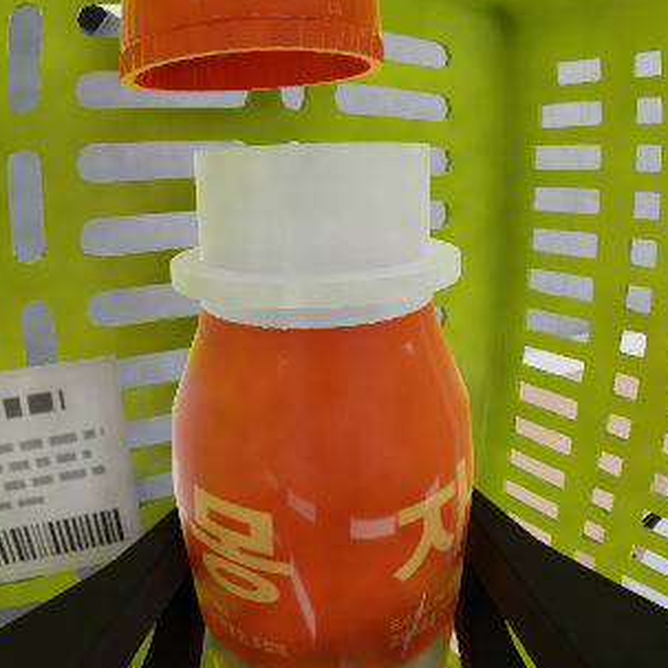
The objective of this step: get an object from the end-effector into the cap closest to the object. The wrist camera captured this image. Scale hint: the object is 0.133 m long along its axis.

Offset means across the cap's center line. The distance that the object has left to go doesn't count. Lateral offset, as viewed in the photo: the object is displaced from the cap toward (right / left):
Right
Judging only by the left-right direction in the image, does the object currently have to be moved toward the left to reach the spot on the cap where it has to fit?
Yes
